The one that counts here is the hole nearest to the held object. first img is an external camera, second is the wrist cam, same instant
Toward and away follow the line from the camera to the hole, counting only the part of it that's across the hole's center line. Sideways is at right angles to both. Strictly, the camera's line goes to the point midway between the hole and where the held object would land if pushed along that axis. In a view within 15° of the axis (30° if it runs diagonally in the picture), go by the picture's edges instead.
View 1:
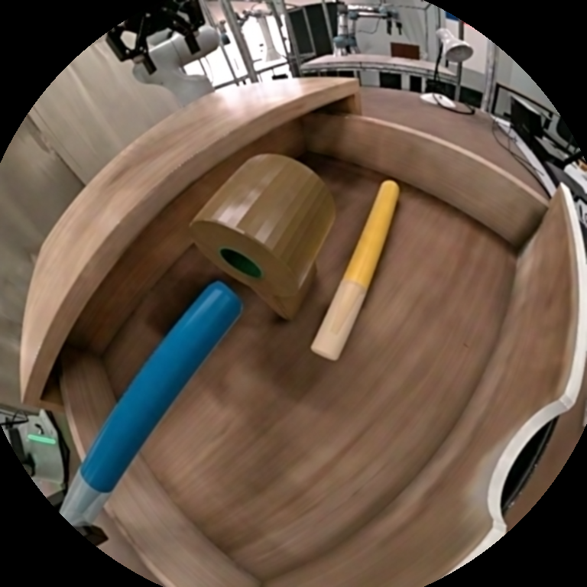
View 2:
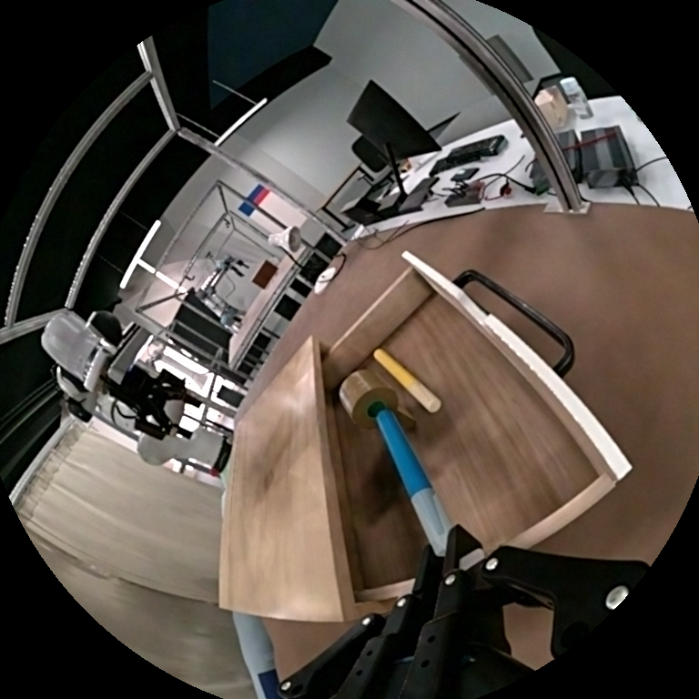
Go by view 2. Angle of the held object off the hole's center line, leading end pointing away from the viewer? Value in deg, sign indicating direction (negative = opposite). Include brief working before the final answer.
If it were straight, the held object would be seen about 45° from end-on
It's seen about 38° from end-on
Its rear end leans 45 - 38 = 7° toward the viewer, so its leading end points away from the viewer
Answer: 7

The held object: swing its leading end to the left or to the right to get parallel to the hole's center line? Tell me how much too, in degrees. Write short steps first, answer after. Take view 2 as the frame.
Leading end at x=384, y=415
50 mm back along its center line: x=402, y=453
If it were straight, that would be at x=413, y=452
The difference has a component of 9.3 px to the left
At about 1.4 px/mm, that's 9.3 / 1.4 = 6.6 mm
Its rear end leans asin(6.6 / 50) = 8° that way, so its leading end points to the right
Answer: 8 degrees left

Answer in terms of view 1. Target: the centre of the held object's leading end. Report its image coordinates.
x=230, y=292

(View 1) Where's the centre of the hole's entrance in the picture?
x=240, y=263

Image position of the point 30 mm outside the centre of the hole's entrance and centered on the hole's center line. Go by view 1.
x=197, y=336

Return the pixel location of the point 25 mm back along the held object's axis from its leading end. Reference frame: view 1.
x=184, y=348

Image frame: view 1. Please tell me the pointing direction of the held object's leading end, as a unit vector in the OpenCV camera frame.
[0.54, -0.73, 0.43]

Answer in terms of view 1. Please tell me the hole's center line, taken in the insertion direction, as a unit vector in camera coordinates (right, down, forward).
[0.44, -0.84, 0.31]

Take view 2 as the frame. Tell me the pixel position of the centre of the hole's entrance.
x=376, y=409

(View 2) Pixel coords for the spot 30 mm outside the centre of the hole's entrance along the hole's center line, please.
x=391, y=429

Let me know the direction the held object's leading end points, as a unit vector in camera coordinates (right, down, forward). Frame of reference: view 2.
[-0.15, -0.33, 0.93]

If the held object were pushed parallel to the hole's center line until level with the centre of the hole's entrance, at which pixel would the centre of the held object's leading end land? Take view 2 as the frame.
x=378, y=408

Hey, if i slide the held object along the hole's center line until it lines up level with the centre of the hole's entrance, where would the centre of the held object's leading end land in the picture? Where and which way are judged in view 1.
x=245, y=266

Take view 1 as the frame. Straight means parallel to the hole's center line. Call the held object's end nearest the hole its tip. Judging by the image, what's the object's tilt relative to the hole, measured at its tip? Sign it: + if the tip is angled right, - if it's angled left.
10°

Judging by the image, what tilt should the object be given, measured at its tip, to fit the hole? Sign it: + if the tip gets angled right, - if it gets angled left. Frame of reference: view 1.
-10°

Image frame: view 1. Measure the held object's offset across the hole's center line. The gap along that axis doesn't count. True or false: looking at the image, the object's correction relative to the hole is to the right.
False

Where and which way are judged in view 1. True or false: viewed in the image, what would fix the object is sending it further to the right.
False
